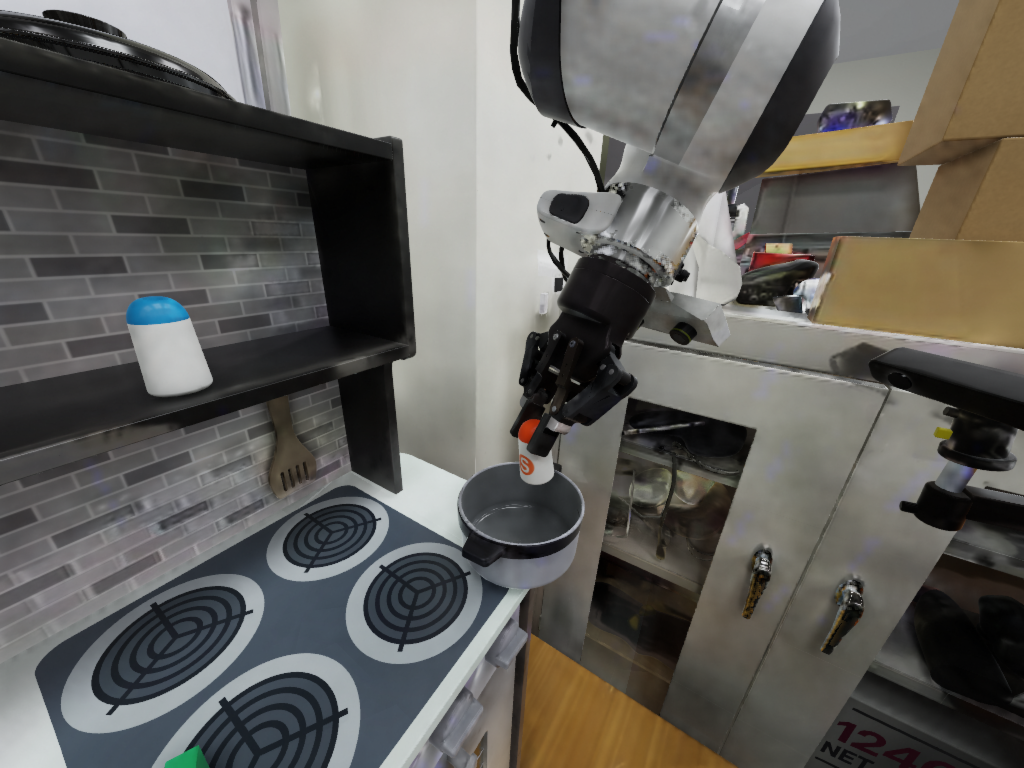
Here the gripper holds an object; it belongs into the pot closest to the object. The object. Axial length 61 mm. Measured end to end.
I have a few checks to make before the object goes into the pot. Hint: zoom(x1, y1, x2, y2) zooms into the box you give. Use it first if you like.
zoom(430, 350, 680, 600)
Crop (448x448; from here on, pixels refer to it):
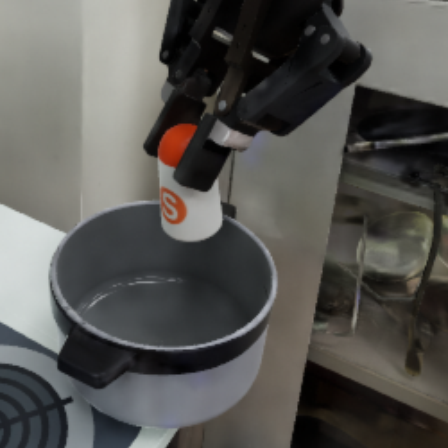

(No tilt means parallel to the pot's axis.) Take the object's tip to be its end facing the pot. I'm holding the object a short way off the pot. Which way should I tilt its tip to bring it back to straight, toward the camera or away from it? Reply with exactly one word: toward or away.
toward

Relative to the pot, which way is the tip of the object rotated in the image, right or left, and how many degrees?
Right, 7 degrees

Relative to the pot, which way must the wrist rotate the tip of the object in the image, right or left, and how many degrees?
Left, 7 degrees

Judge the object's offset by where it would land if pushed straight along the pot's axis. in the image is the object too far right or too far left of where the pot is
too far right

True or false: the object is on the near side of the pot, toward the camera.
False

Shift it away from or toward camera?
Toward

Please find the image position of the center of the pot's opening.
(164, 263)

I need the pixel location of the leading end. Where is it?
(192, 223)

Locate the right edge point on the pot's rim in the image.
(272, 272)

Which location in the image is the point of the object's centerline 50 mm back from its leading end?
(185, 146)

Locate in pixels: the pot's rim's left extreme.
(58, 255)

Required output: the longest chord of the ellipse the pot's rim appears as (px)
216 px

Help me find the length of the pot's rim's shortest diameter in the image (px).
143 px

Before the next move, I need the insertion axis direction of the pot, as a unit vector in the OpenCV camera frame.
[-0.03, 0.93, 0.37]

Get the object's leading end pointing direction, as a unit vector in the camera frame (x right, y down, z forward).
[0.10, 0.90, 0.42]

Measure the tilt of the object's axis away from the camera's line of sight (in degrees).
51 deg

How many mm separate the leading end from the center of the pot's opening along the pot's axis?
23.6 mm

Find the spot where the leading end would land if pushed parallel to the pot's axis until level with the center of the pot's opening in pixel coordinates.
(189, 258)

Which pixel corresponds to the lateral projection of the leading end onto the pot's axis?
(165, 228)
